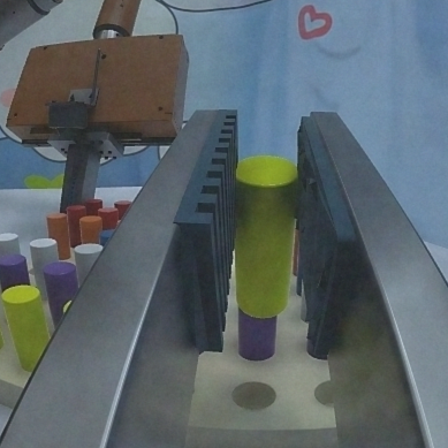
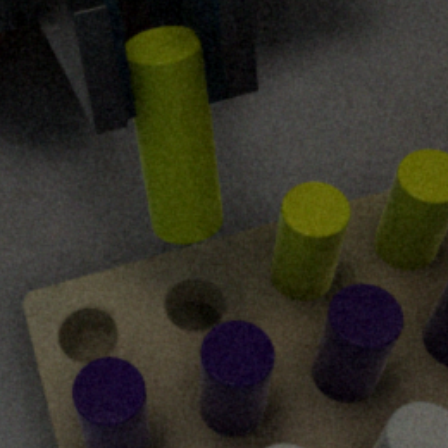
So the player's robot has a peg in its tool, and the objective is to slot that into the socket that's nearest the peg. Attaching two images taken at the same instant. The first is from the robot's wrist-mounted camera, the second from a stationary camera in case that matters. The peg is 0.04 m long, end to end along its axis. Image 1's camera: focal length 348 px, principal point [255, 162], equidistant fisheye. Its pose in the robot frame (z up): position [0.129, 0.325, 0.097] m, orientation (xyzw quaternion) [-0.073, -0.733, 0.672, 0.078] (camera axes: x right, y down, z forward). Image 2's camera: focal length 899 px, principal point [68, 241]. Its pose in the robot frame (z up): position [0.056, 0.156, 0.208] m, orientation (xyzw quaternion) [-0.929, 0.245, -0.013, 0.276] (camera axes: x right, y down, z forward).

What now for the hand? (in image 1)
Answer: Swing the peg's rear end 21 deg away from the viewer, pivoting on its lower end. Move the peg 1.8 mm to the left. Then guide it straight in.
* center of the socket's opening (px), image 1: [254, 394]
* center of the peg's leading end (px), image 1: [262, 299]
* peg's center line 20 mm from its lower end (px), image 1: [264, 244]
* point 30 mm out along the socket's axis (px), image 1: [255, 319]
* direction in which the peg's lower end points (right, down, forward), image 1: [-0.01, 0.90, 0.44]
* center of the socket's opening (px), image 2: [194, 304]
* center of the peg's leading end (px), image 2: [187, 223]
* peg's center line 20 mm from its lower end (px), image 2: [175, 140]
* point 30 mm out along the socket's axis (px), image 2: [195, 238]
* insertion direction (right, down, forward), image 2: [0.11, 0.52, 0.85]
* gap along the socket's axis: 36.6 mm
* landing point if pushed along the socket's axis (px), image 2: [187, 306]
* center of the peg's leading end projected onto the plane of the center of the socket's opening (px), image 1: [259, 394]
